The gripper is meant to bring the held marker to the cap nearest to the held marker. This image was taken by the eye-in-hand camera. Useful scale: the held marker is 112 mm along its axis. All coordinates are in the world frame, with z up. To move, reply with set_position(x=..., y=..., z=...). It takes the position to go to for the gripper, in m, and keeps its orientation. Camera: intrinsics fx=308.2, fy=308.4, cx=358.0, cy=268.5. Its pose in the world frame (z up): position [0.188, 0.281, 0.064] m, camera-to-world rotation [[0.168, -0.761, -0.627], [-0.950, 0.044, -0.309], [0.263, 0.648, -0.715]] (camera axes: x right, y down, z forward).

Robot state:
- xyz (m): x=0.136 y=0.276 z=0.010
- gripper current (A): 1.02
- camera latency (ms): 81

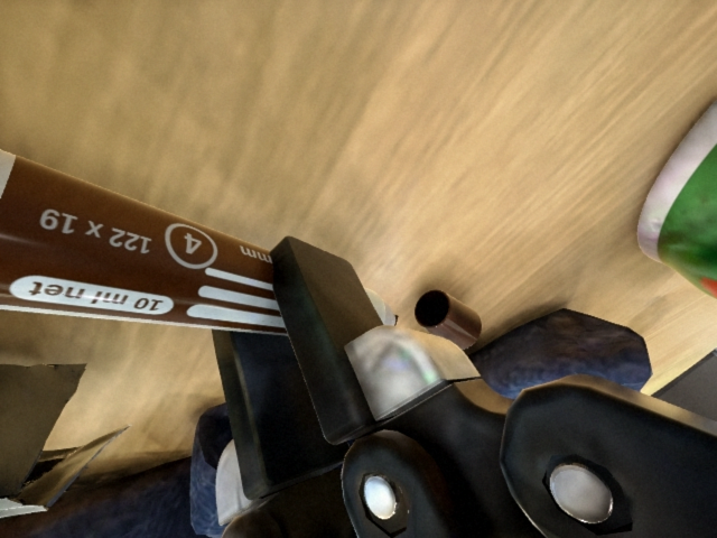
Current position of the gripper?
x=0.136 y=0.276 z=0.010
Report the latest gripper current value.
1.02 A
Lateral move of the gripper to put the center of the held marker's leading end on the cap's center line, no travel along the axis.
set_position(x=0.145, y=0.270, z=0.008)
